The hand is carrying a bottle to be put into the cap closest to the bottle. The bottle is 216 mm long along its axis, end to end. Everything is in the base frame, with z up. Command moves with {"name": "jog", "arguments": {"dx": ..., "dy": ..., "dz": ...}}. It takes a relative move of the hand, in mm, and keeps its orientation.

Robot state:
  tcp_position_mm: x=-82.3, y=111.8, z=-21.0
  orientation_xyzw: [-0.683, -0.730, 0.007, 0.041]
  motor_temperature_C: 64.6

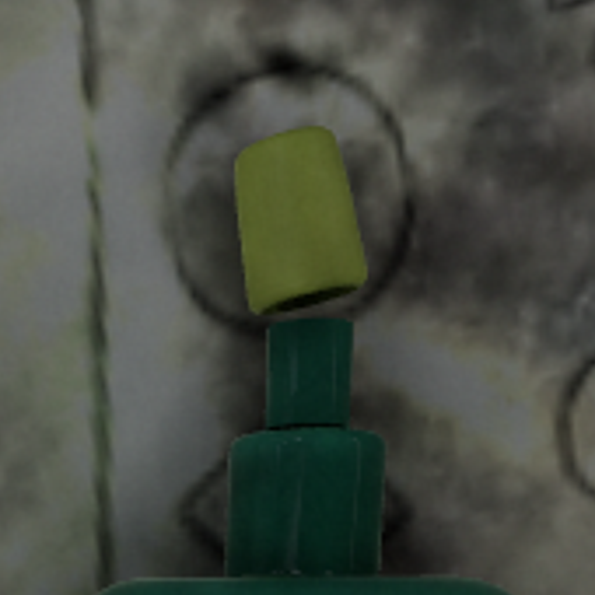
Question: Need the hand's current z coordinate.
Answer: -21.0 mm
